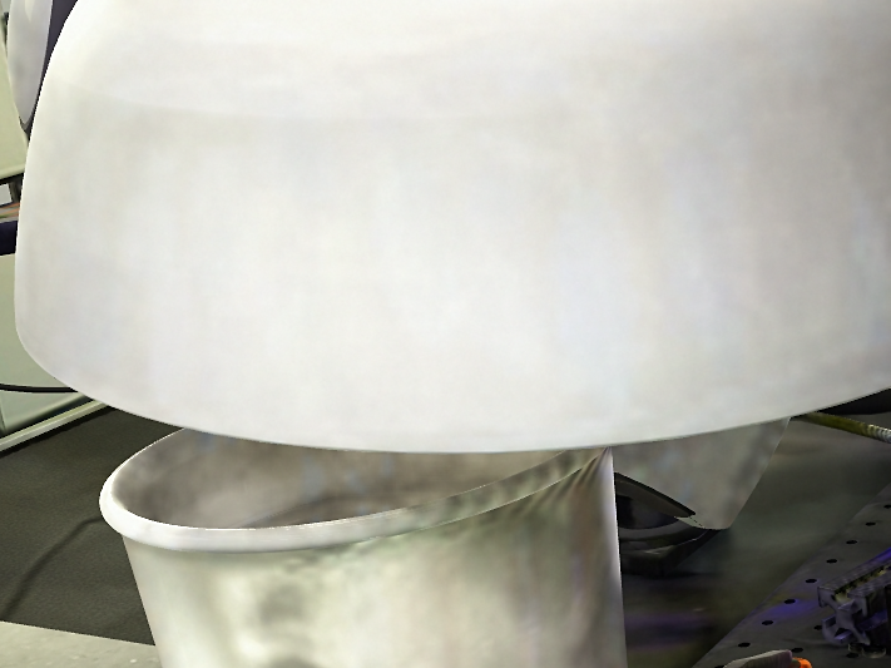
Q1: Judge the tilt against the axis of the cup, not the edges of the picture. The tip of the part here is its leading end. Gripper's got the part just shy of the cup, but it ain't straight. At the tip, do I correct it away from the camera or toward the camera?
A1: Toward
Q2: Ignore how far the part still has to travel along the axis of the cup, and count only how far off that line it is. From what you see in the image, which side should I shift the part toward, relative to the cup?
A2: The left
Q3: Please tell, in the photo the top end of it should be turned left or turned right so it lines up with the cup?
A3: left
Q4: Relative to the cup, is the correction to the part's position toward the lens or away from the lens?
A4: Toward the lens
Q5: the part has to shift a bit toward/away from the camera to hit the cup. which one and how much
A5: toward, 9 mm
